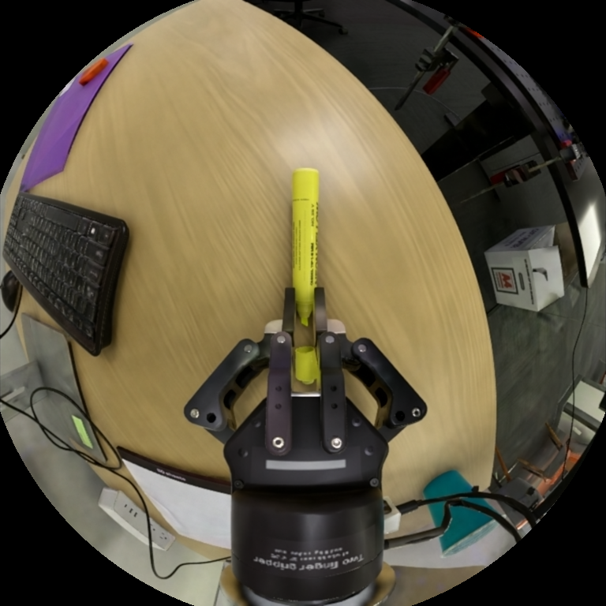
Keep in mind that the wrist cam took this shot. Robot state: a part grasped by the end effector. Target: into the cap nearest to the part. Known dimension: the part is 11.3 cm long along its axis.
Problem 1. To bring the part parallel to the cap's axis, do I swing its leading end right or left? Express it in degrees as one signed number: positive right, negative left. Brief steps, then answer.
Leading end at [305, 325]
50 mm back along its center line: [306, 259]
If it were straight, that would be at [299, 259]
The difference has a component of 6.5 px right
At about 1.39 px/mm, that's 6.5 / 1.39 = 4.7 mm
Its rear end leans asin(4.7 / 50) = 5° that way, so its leading end points left
Final answer: 5
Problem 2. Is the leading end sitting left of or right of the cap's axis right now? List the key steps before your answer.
Leading end at [305, 325], cap at [305, 349]
Gap along the axis ≈ 17.6 mm
Pushed straight in, it lands at [307, 347]
Its miss has a component of 2.8 px right
Scale that way ≈ 1.3 px/mm
Offset = 2.8 / 1.3 = 2.2 mm
Final answer: Right
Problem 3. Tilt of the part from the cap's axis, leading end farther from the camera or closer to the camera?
Farther
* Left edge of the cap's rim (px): [296, 350]
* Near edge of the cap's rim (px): [305, 352]
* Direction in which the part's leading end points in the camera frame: [-0.01, 0.94, 0.34]
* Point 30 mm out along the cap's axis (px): [301, 311]
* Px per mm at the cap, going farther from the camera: 0.4
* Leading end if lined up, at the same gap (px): [302, 327]
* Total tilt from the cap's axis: 13°
